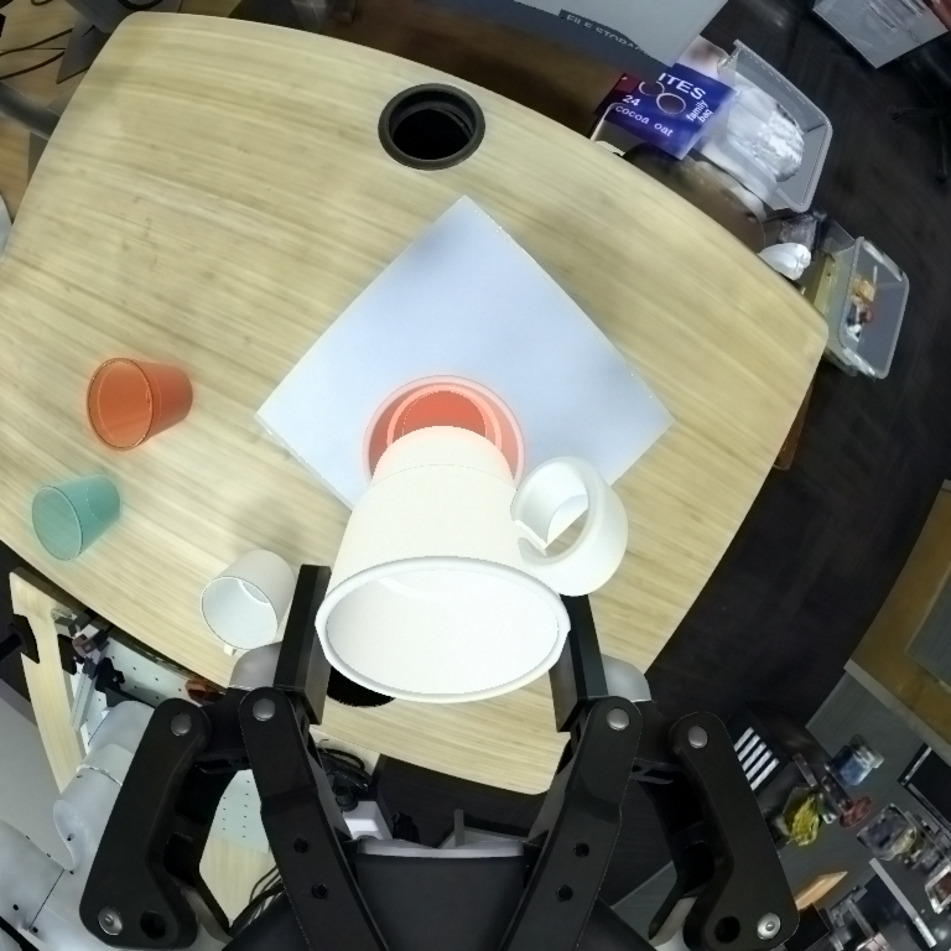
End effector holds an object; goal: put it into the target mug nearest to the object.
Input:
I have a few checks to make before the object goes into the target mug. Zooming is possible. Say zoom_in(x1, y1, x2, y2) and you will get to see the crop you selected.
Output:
zoom_in(300, 290, 690, 680)
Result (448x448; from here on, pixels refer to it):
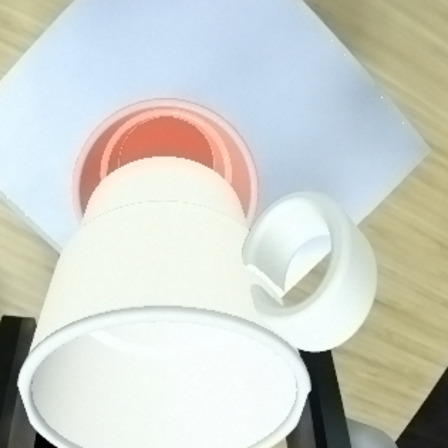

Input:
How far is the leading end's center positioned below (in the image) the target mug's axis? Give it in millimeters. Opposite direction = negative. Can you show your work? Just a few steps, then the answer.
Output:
Leading end at (164, 221), target mug at (165, 193)
Gap along the axis ≈ 18.1 mm
Pushed straight in, it lands at (164, 207)
Its miss has a component of 13.8 px down in the image
Scale that way ≈ 2.96 px/mm
Offset = 13.8 / 2.96 = 4.7 mm
Final answer: 4.7

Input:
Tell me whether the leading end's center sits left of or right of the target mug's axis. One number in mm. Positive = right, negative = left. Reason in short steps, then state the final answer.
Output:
Leading end at (164, 221), target mug at (165, 193)
Gap along the axis ≈ 18.1 mm
Pushed straight in, it lands at (164, 207)
Its miss has a component of 0.7 px left
Scale that way ≈ 3.03 px/mm
Offset = 0.7 / 3.03 = 0.2 mm
Final answer: -0.2

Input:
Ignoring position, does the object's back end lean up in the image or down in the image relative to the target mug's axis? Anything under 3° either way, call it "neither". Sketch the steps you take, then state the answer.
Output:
Leading end at (164, 221)
50 mm back along its center line: (164, 353)
If it were straight, that would be at (162, 281)
The difference has a component of 79.2 px down in the image
At about 4.09 px/mm, that's 79.2 / 4.09 = 19.4 mm
Its back end leans asin(19.4 / 50) = 23° that way, so its leading end points up in the image
Final answer: down

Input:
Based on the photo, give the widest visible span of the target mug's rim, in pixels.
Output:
173 px

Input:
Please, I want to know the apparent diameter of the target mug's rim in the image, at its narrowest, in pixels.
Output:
166 px

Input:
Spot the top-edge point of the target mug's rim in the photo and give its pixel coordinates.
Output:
(164, 105)

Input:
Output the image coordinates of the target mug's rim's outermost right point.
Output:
(251, 192)

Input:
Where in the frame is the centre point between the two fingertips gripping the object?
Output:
(165, 329)

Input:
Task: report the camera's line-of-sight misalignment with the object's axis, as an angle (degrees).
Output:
38°

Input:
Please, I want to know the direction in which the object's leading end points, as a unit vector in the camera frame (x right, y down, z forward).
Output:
[-0.05, -0.60, 0.80]

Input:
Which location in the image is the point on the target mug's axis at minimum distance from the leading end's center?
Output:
(164, 206)
